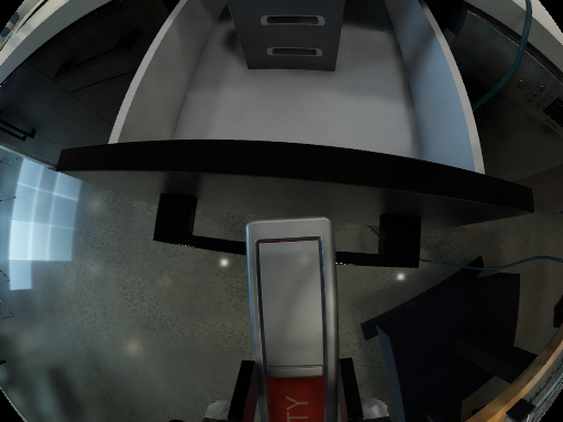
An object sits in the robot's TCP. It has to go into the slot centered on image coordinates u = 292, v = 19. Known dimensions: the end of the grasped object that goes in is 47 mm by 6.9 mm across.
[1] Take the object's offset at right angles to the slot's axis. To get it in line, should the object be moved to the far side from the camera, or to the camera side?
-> To the far side from the camera, 16.6 mm.
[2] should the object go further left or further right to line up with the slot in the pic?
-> further left
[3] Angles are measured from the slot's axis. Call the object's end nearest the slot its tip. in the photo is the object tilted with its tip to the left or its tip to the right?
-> left
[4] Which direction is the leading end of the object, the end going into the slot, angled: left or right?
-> left
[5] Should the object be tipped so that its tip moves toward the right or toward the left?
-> Its tip should move toward the right.
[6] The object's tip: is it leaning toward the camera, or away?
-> away
